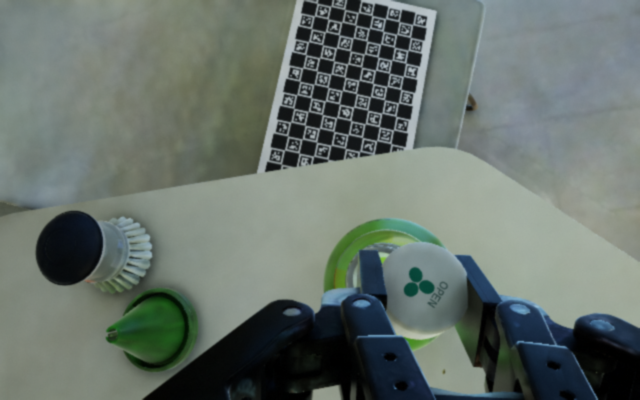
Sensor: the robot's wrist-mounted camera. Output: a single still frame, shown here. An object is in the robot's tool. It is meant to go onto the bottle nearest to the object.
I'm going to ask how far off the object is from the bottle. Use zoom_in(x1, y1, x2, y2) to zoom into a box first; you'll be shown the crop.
zoom_in(330, 150, 580, 400)
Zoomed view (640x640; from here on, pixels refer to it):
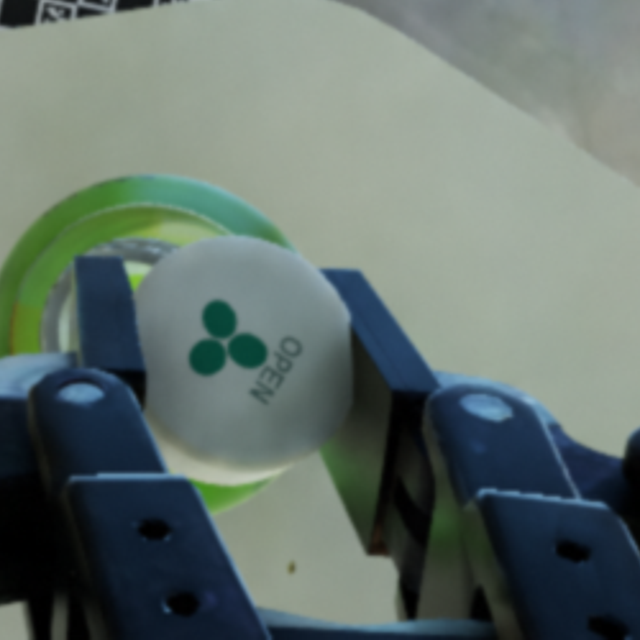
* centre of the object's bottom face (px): (217, 373)
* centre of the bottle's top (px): (127, 331)
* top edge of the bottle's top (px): (125, 246)
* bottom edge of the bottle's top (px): (130, 420)
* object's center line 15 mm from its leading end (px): (237, 351)
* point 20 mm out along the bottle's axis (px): (115, 325)
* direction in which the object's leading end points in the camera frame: [0.02, 0.37, 0.93]
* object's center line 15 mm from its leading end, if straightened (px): (216, 372)
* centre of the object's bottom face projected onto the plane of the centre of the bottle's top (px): (217, 373)
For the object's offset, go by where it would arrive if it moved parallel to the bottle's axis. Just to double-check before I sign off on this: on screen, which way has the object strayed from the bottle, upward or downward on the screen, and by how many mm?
Downward, 6 mm
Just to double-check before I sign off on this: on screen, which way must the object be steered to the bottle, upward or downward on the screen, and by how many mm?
Upward, 6 mm
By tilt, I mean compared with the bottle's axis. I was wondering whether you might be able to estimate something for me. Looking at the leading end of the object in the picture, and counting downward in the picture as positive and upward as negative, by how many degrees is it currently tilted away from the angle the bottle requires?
+9.8°
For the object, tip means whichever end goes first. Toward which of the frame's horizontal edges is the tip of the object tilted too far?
Toward the bottom edge
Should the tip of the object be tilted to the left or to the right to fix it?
The tip should be tilted to the right.
